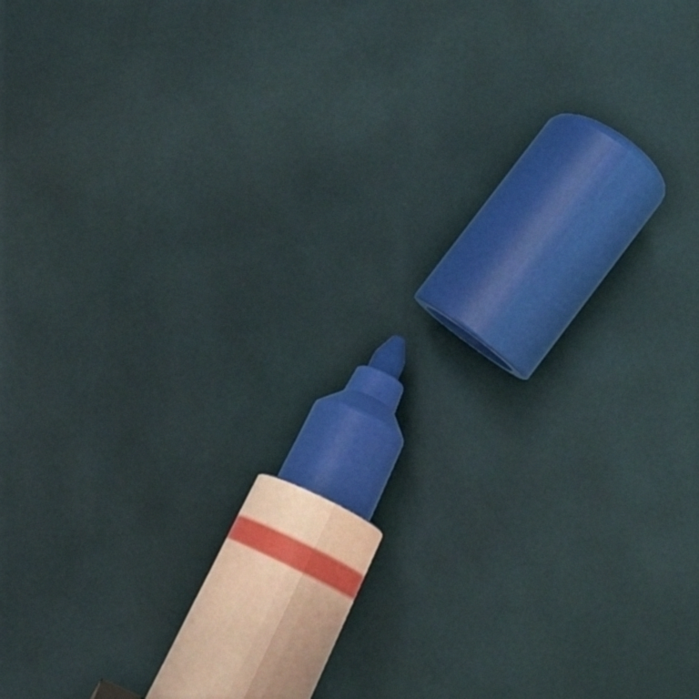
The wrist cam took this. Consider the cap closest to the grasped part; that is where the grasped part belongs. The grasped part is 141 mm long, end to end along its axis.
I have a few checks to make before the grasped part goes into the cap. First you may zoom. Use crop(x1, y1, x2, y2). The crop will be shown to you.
crop(240, 120, 650, 530)
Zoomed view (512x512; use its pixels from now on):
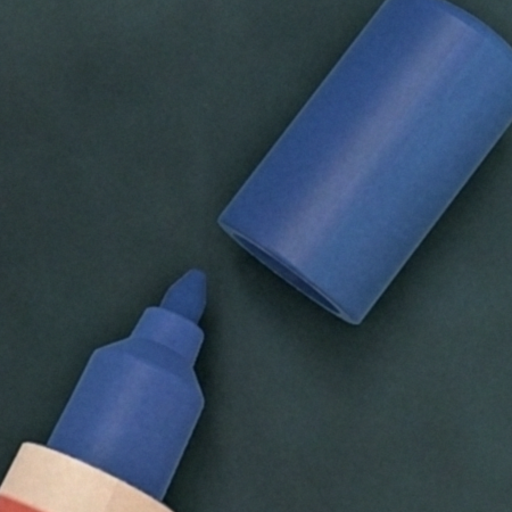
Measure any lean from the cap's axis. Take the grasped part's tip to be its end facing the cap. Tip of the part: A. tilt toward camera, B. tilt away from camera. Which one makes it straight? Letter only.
A
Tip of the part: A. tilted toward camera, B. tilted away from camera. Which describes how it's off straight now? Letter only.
B
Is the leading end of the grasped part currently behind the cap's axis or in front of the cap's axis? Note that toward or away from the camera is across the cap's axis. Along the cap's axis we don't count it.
Behind
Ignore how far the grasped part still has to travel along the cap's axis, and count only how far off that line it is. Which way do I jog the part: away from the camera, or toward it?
toward
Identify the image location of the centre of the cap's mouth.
(285, 273)
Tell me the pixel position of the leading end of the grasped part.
(199, 271)
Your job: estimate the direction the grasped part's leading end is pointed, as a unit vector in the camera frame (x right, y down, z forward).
[0.42, -0.86, 0.29]
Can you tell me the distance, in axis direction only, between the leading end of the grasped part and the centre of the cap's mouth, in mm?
5.4 mm
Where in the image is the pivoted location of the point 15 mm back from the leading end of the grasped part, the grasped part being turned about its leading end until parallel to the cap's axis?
(118, 377)
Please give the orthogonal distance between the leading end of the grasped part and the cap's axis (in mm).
8.1 mm
